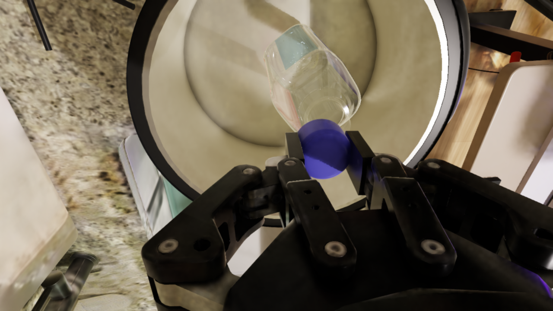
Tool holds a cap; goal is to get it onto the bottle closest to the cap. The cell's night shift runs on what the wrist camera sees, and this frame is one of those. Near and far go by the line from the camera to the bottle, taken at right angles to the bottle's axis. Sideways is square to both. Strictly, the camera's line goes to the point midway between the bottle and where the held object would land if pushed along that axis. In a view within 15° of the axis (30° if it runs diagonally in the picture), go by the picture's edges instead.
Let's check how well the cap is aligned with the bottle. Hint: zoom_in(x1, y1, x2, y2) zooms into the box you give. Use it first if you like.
zoom_in(250, 90, 370, 210)
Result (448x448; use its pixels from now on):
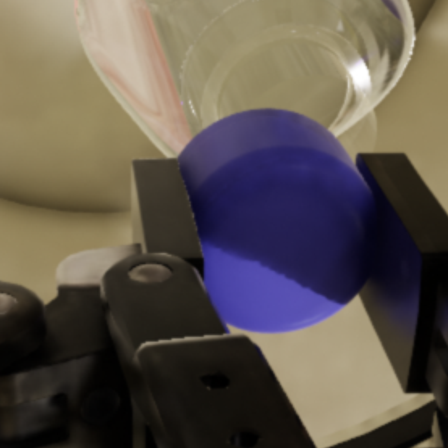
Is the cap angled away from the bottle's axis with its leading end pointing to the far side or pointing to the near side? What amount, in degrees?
8° to the far side
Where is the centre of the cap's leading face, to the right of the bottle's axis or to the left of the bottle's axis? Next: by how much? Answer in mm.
10.9 mm left
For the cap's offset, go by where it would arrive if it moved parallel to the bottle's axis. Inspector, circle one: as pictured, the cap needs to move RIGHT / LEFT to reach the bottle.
Right
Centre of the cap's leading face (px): (259, 199)
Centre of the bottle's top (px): (305, 141)
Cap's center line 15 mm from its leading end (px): (277, 239)
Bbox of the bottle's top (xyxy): [232, 74, 377, 203]
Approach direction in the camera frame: [-0.09, -0.56, 0.83]
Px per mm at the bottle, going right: 5.9
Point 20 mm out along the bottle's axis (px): (335, 201)
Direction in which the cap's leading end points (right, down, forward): [-0.04, -0.44, 0.90]
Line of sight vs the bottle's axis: 32°
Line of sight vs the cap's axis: 26°
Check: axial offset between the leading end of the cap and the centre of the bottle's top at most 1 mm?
No
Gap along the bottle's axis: 16.3 mm
